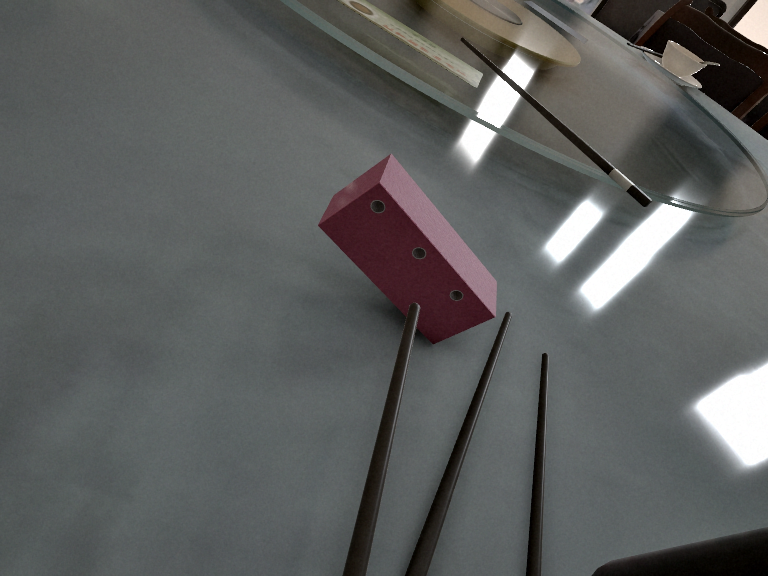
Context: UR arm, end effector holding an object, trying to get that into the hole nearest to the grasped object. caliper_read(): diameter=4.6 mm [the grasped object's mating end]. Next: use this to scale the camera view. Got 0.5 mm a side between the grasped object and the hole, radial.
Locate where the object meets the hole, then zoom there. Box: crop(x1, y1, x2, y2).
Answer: crop(340, 240, 480, 380)
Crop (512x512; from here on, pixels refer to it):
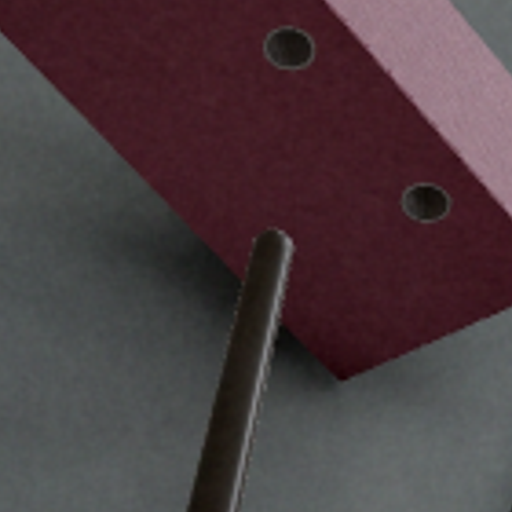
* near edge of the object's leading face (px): (277, 224)
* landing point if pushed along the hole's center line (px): (313, 54)
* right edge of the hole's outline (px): (311, 53)
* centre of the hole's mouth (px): (289, 48)

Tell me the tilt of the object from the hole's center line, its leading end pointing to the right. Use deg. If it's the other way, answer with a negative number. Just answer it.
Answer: 1
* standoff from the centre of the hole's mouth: 3.5 cm
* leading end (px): (274, 239)

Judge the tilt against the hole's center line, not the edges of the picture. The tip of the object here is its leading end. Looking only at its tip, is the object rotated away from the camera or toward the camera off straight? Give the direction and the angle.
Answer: Toward the camera, 4°

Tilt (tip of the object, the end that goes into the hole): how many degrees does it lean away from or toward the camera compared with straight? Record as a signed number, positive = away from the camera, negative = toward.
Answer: -4°
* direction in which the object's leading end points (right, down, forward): [0.20, -0.67, 0.71]

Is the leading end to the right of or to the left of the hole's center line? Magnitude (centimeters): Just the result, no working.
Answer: right, 0.3 cm

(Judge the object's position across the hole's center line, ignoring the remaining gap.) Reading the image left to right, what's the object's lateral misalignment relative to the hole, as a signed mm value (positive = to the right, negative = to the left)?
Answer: +3 mm
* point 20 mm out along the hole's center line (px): (266, 149)
